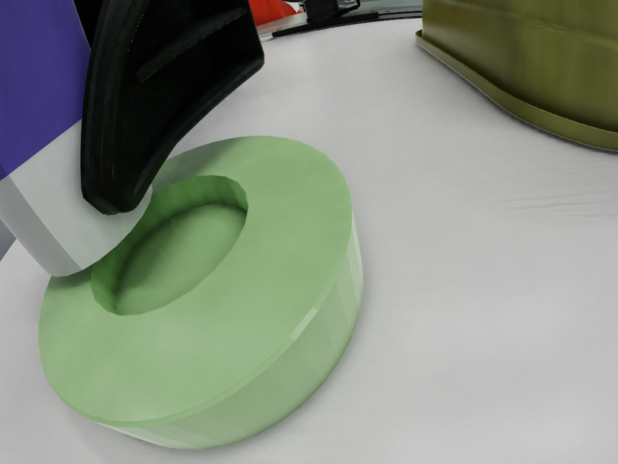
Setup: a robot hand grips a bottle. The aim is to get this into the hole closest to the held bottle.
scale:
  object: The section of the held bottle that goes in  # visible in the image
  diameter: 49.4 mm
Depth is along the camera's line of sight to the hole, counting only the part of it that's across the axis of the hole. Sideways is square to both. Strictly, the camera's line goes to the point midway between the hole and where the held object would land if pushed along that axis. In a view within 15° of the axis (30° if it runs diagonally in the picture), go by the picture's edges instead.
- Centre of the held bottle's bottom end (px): (93, 219)
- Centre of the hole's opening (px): (161, 233)
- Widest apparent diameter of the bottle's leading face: 138 px
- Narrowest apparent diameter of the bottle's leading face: 58 px
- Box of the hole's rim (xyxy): [90, 174, 248, 315]
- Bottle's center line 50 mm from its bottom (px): (18, 94)
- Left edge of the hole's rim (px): (92, 296)
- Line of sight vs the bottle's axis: 66 degrees
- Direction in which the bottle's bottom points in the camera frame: [0.16, 0.70, 0.70]
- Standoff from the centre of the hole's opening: 6.1 mm
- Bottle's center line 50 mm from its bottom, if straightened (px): (14, 98)
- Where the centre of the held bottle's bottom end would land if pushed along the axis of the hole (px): (102, 232)
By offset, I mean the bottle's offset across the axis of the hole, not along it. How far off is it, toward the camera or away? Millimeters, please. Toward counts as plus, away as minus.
-28.9 mm
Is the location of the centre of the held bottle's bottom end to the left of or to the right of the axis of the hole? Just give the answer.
Left
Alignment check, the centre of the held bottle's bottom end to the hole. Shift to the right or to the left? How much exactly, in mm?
Right, 14.8 mm
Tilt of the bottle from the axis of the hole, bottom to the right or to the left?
Left
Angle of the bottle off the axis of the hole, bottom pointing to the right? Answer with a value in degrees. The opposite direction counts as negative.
-2
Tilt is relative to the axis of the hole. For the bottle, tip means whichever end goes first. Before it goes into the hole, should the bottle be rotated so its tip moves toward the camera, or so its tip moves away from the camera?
It should be rotated so its tip moves toward the camera.
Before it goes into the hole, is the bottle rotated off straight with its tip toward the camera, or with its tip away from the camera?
It's rotated with its tip away from the camera.
